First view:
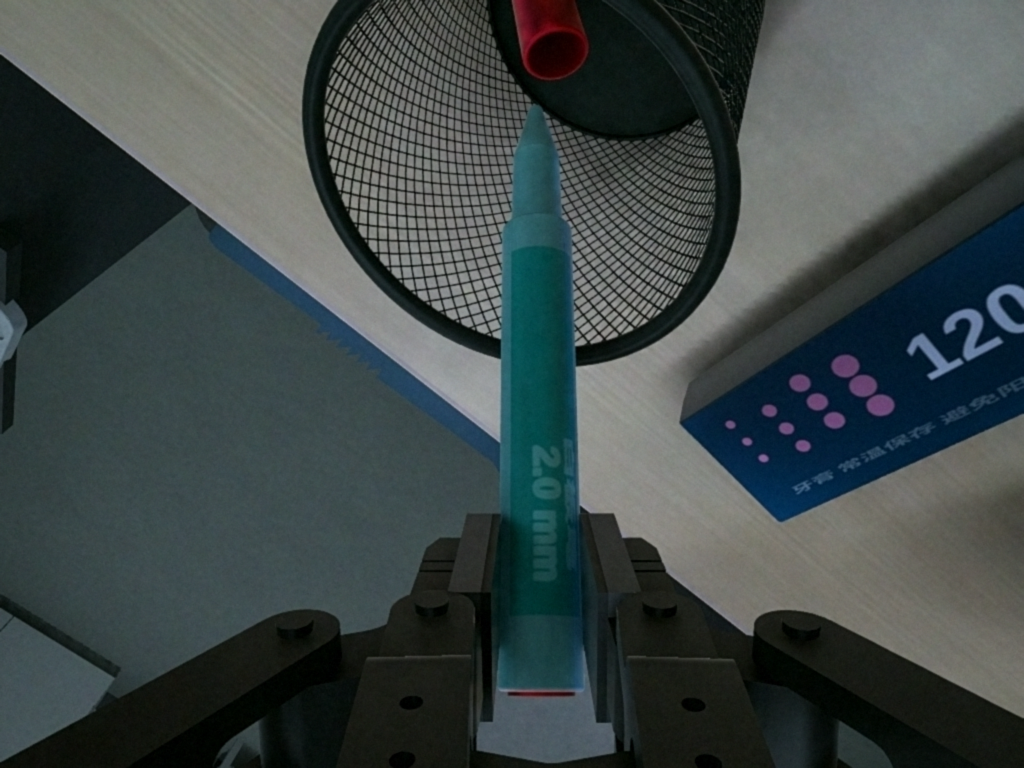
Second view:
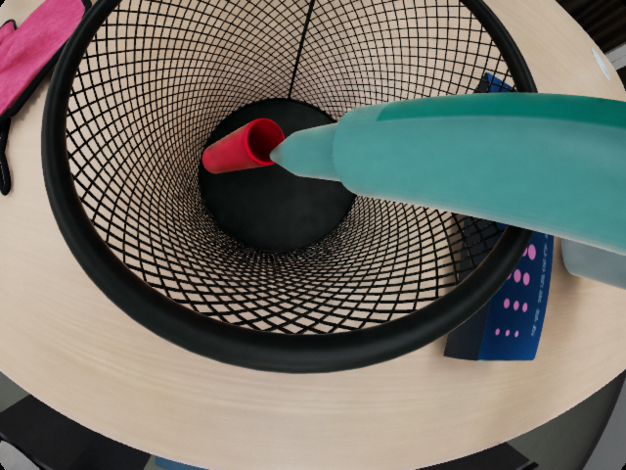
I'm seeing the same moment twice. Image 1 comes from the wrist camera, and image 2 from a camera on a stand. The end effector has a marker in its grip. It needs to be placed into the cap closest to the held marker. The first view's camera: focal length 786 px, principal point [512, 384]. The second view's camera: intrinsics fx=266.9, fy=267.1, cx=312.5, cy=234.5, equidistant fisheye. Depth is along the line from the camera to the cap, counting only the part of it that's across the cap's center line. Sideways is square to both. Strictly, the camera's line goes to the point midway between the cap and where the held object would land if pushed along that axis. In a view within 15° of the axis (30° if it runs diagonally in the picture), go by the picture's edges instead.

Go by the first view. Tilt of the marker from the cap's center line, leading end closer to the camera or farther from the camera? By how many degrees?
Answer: Closer, 1 deg
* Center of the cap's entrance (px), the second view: [266, 141]
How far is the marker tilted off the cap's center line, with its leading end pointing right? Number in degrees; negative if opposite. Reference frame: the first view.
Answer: 10
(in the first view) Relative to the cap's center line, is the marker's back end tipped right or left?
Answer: Left
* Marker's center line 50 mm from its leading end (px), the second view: [439, 152]
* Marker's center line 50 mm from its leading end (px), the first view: [537, 288]
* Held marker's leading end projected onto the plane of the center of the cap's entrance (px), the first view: [527, 73]
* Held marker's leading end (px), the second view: [273, 155]
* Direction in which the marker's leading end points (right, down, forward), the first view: [0.00, -0.93, 0.36]
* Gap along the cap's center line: 12 mm
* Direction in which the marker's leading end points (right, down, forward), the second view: [-0.58, -0.22, 0.79]
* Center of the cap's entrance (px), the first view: [556, 55]
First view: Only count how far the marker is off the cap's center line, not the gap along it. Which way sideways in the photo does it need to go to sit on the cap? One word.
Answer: right
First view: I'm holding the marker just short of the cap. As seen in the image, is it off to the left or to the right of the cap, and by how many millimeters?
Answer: To the left, 8 mm
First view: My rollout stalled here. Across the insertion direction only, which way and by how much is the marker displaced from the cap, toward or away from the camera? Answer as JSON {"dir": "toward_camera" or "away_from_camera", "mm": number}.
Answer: {"dir": "away_from_camera", "mm": 3}
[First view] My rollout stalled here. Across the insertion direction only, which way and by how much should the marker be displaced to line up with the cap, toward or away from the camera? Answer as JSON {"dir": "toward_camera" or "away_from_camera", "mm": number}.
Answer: {"dir": "toward_camera", "mm": 3}
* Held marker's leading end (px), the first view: [535, 108]
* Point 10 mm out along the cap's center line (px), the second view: [284, 135]
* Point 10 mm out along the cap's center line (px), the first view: [563, 84]
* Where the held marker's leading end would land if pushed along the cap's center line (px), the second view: [253, 160]
